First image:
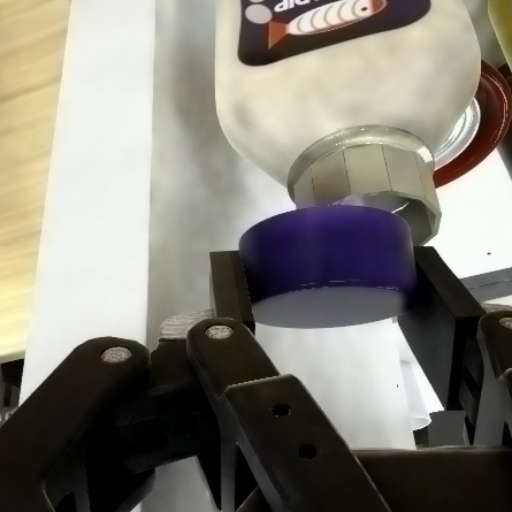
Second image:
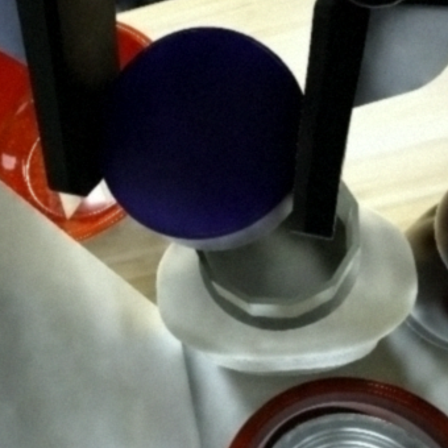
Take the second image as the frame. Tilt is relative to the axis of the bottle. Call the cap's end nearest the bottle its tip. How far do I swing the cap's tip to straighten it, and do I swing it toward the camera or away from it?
11.2°, toward the camera
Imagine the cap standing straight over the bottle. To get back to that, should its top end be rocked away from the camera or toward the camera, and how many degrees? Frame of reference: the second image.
Away from the camera, 11.2 degrees.
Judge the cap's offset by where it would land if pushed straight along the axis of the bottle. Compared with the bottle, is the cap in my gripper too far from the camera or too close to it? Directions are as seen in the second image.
It's too far from the camera.
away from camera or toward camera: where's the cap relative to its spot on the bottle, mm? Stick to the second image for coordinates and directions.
away from camera, 15.6 mm
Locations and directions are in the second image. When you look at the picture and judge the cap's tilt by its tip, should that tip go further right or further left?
The tip should go further left.
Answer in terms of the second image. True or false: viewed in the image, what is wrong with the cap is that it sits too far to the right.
False
